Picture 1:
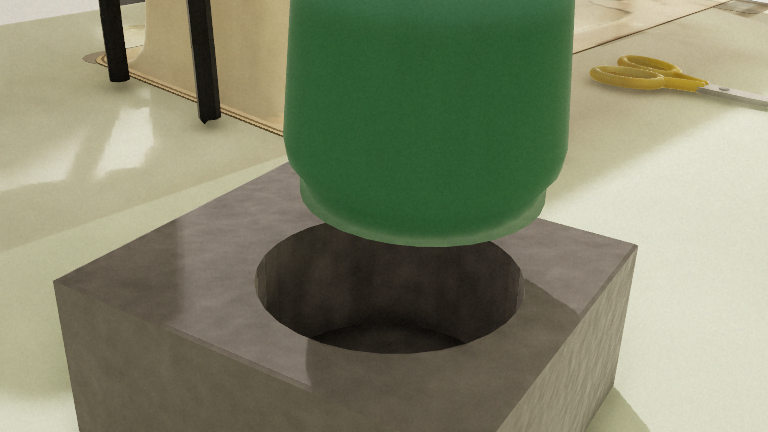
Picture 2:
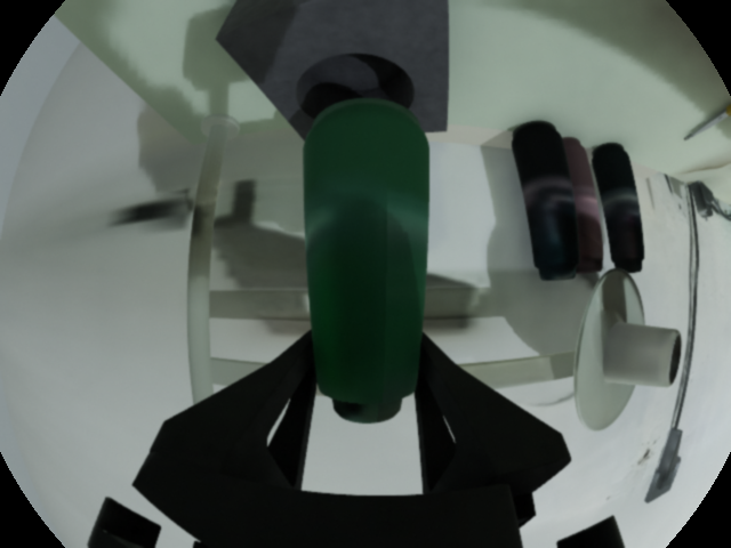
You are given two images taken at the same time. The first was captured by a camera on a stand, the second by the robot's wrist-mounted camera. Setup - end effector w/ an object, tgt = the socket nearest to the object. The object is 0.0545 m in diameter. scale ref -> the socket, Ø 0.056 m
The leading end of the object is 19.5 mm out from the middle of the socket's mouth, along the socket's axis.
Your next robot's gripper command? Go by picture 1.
Shift the object 5.9 mm left and 1.5 mm towards the camera. Then push it straight in.
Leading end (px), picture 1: x=422, y=188
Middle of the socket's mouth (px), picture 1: x=389, y=274
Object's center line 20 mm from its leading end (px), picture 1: x=426, y=92
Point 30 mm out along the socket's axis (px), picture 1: x=393, y=140
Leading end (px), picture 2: x=366, y=131
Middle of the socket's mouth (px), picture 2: x=354, y=96
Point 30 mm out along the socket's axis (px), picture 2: x=354, y=147
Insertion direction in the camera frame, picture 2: [-0.01, -0.99, 0.10]
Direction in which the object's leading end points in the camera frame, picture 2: [0.00, -1.00, 0.09]
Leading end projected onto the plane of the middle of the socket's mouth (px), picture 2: x=365, y=100
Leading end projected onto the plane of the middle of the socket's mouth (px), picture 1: x=418, y=272

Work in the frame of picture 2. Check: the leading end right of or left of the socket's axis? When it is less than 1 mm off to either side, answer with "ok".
Right

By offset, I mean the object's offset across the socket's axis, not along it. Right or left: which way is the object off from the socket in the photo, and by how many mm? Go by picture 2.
Right, 5.2 mm
